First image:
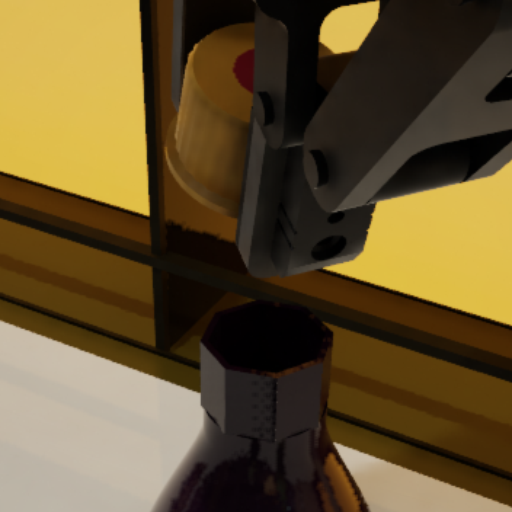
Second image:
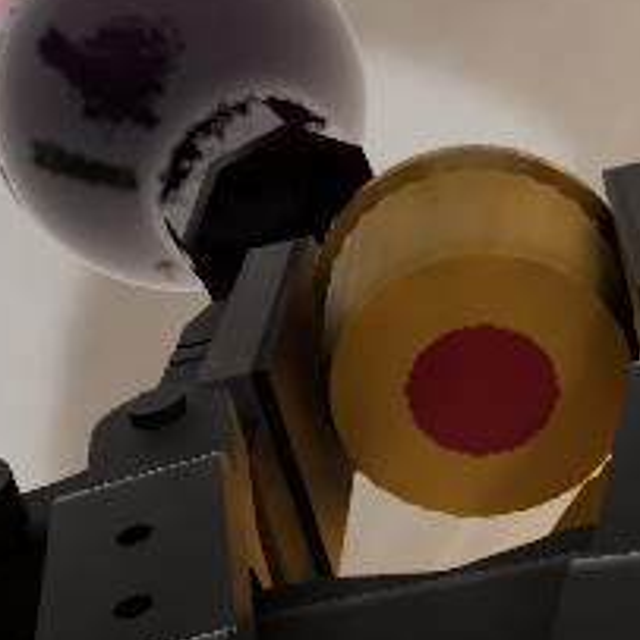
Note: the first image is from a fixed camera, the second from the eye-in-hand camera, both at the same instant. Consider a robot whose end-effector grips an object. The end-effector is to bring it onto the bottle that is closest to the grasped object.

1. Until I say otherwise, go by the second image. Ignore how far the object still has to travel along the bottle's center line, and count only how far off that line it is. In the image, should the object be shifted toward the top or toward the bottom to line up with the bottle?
Toward the bottom

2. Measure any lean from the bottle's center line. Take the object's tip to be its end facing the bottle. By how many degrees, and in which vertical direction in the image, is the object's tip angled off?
7° up

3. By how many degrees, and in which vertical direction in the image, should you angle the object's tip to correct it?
7° down

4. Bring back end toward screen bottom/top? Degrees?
Toward screen top, 7°

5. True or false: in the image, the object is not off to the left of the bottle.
True

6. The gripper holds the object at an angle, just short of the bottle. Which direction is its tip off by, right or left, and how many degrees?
Right, 18 degrees

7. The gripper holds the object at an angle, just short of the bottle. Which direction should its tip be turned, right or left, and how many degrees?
Left, 18 degrees

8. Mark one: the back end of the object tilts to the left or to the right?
left
